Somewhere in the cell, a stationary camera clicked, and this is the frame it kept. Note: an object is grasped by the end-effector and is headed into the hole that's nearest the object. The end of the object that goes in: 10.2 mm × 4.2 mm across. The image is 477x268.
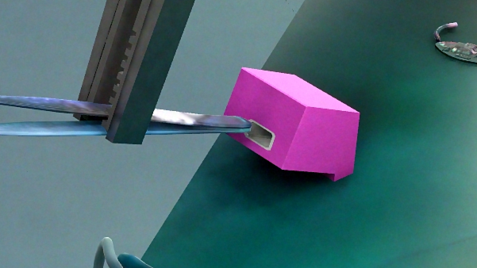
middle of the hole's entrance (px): [259, 134]
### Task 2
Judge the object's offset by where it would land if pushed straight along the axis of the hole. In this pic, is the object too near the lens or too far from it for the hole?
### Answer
Too far
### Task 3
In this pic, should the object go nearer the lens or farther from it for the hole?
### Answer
Nearer
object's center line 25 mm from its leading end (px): [194, 122]
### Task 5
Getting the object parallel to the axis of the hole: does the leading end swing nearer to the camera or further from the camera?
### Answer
further
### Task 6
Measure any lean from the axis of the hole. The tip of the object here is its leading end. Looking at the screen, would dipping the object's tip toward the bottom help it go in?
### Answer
Yes
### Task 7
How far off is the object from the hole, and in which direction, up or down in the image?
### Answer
3.1 mm up
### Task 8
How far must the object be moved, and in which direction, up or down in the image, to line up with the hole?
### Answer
3.1 mm down
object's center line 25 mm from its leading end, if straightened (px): [196, 118]
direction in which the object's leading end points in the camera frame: [0.69, 0.02, 0.72]
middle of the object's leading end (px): [246, 124]
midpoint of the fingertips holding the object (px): [107, 127]
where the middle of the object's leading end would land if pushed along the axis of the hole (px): [253, 124]
